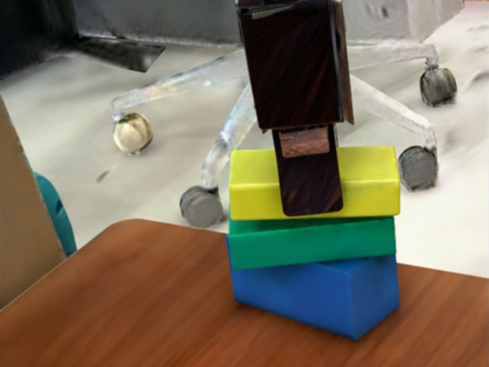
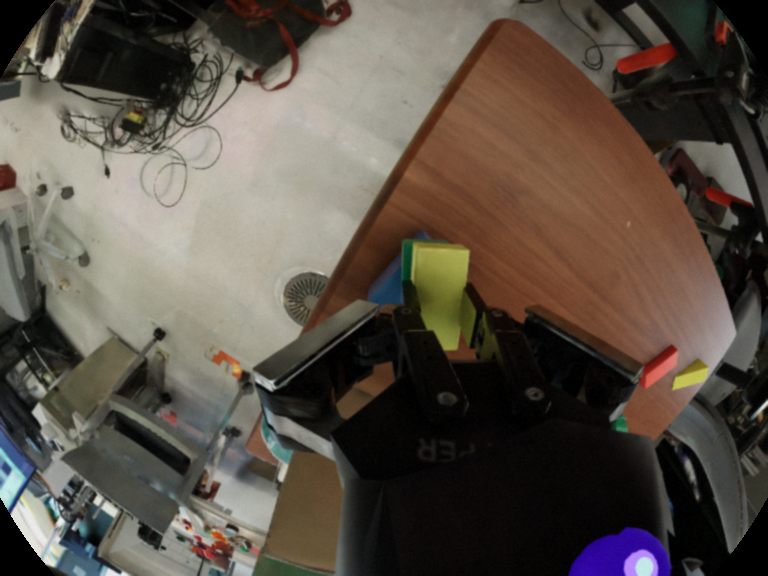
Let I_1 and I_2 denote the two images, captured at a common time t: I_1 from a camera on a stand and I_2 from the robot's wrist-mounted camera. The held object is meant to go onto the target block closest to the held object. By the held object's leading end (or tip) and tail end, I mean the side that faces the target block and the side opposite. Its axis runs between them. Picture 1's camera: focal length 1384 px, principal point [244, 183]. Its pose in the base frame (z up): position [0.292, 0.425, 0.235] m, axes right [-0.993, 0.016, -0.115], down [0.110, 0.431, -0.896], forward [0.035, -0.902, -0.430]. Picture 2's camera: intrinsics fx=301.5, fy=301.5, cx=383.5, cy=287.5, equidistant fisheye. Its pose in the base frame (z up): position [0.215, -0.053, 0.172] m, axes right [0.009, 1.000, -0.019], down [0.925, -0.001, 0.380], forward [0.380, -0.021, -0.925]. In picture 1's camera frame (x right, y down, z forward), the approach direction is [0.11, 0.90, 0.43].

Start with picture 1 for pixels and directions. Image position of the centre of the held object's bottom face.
[314, 200]

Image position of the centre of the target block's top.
[309, 209]

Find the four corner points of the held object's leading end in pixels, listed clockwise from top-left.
[233, 185], [394, 180], [400, 217], [230, 222]

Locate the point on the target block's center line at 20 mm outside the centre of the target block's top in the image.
[304, 160]

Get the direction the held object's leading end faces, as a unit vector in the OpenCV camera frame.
[0.05, 0.89, 0.45]

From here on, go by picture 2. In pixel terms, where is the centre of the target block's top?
[425, 293]

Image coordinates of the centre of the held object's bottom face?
[434, 293]

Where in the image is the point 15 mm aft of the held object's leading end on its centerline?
[438, 302]

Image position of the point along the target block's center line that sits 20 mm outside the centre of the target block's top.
[429, 307]

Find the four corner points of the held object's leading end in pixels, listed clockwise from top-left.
[412, 241], [463, 244], [452, 339], [406, 338]

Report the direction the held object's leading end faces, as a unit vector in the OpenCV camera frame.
[0.00, -0.32, 0.95]

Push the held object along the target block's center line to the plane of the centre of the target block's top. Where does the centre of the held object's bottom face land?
[432, 289]

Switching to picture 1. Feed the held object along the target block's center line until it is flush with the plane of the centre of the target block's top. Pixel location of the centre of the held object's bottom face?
[316, 214]

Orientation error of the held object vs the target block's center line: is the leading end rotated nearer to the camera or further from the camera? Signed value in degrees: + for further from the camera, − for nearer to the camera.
+1

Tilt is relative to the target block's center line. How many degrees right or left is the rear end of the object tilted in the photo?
4° right.

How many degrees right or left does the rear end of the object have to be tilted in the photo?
4° left.

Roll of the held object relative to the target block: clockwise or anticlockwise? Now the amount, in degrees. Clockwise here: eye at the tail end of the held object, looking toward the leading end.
clockwise, 2°

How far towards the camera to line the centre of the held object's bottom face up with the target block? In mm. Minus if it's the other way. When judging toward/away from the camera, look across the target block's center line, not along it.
-5

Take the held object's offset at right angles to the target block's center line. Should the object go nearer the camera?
No
